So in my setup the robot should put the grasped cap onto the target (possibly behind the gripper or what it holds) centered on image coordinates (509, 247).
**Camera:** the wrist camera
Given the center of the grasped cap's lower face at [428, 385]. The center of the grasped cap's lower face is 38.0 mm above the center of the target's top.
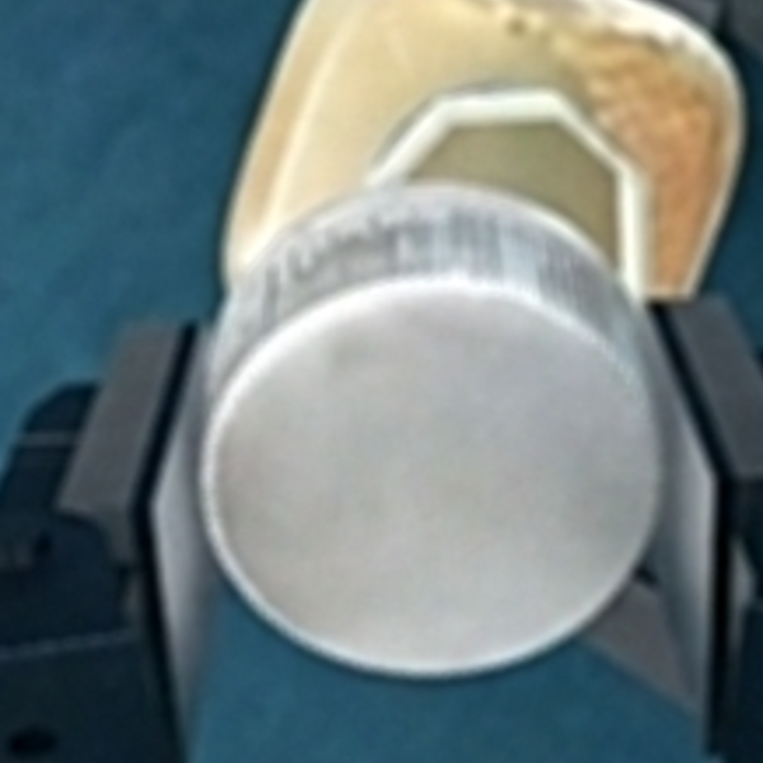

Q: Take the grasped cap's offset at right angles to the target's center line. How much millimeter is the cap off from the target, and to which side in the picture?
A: 9 mm to the left
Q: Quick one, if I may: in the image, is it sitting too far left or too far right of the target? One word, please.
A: left
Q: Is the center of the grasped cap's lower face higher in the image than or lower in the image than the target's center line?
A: lower
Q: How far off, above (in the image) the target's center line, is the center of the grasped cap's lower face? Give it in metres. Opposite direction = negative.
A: -0.005
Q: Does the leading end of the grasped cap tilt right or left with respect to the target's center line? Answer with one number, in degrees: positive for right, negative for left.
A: 0
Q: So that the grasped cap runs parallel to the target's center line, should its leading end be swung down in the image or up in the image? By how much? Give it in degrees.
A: down, 14°
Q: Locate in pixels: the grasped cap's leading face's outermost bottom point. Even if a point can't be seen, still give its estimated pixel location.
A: [426, 570]
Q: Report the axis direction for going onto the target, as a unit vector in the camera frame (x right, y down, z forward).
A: [-0.01, -0.20, 0.98]
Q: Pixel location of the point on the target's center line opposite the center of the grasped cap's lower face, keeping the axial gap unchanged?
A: [541, 320]
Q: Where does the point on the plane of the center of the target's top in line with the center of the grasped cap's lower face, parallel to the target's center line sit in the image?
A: [418, 299]
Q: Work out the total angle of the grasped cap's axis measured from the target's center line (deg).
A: 14°
